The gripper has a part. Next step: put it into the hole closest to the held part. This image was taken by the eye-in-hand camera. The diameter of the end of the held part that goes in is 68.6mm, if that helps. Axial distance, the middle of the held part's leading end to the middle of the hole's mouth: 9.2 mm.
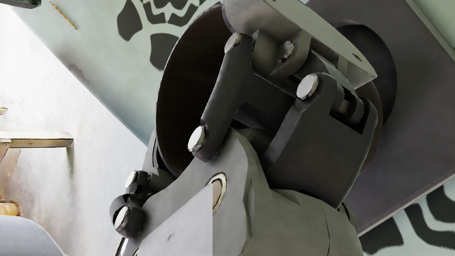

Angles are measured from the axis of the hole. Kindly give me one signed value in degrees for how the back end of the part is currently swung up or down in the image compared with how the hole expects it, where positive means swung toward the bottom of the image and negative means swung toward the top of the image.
-10.6°
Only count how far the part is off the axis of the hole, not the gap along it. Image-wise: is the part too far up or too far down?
Too far down
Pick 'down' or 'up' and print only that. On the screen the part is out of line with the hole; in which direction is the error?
down
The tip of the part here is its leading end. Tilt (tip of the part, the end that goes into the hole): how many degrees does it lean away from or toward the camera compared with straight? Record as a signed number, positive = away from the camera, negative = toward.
-11.3°
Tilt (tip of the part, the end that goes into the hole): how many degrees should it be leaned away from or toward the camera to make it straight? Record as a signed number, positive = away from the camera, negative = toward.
11.3°
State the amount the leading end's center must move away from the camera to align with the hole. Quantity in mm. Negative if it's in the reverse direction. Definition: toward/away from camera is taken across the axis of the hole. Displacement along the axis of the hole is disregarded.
4.2
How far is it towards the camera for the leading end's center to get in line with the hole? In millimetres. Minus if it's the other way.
-4.2
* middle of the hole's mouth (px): [334, 84]
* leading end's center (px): [331, 125]
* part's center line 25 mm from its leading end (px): [297, 115]
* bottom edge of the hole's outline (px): [332, 150]
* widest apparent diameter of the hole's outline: 131 px
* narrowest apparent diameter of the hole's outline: 115 px
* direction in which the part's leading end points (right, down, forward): [0.72, 0.25, 0.65]
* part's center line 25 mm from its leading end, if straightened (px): [304, 125]
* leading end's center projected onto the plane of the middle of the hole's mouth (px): [339, 124]
